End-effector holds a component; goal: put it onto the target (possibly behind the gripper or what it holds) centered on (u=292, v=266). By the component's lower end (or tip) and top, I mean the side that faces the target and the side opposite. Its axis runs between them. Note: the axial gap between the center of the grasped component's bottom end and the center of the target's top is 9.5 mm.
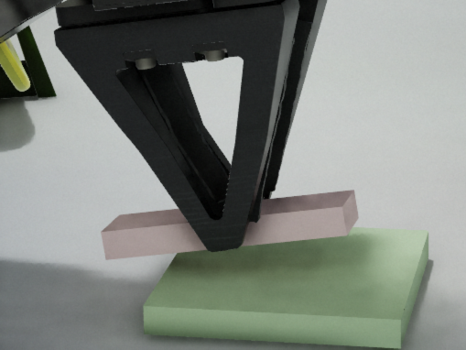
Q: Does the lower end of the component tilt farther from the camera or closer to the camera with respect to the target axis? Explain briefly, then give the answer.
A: If it were straight, the component would be seen about 70° from end-on
It's seen about 76° from end-on
Its top leans 76 - 70 = 6° farther from the camera, so its lower end points closer to the camera
=> closer
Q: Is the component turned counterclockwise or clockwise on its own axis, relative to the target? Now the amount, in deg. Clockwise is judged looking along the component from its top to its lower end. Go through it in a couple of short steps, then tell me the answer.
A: Across its lower end, its midline runs from (115, 251) to (353, 226)
Matched to the target, that would run from (113, 252) to (353, 225)
So it's rolled about 2° clockwise
=> clockwise, 2 deg
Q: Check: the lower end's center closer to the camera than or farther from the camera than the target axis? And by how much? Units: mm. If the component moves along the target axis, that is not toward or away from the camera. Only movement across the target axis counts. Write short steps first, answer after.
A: Lower end at (232, 239), target at (292, 266)
Gap along the axis ≈ 9.5 mm
Pushed straight on, it lands at (232, 268)
Its miss has a component of 0.7 px closer to the camera
Scale that way ≈ 1.16 px/mm
Offset = 0.7 / 1.16 = 0.6 mm
=> closer, 0.6 mm
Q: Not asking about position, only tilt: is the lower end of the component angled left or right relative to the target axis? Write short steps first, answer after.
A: Lower end at (232, 239)
10 mm back along its center line: (226, 207)
If it were straight, that would be at (231, 208)
The difference has a component of 4.8 px left
At about 3.29 px/mm, that's 4.8 / 3.29 = 1.5 mm
Its top leans asin(1.5 / 10) = 9° that way, so its lower end points right
=> right
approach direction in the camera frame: [0.01, 0.96, 0.29]
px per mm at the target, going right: 3.3
